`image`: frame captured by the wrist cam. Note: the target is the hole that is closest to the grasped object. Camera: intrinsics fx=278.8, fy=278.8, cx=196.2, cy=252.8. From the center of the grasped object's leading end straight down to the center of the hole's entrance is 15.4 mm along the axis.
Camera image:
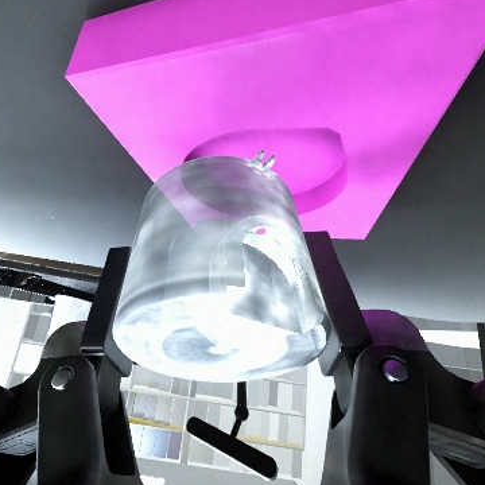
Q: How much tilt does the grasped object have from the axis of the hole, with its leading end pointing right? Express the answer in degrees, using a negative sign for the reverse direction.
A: -8
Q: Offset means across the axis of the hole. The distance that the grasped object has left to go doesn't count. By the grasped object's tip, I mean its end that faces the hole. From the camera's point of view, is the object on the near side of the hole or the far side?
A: The far side.
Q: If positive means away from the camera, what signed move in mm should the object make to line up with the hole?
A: -4 mm
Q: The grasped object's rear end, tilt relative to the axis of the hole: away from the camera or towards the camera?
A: Towards
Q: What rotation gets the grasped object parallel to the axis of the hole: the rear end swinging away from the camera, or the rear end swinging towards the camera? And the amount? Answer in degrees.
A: Away, 25°
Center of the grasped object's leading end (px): (219, 221)
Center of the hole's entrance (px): (262, 183)
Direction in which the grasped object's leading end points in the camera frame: [0.03, -0.75, 0.66]
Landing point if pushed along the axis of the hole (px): (224, 186)
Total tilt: 26°
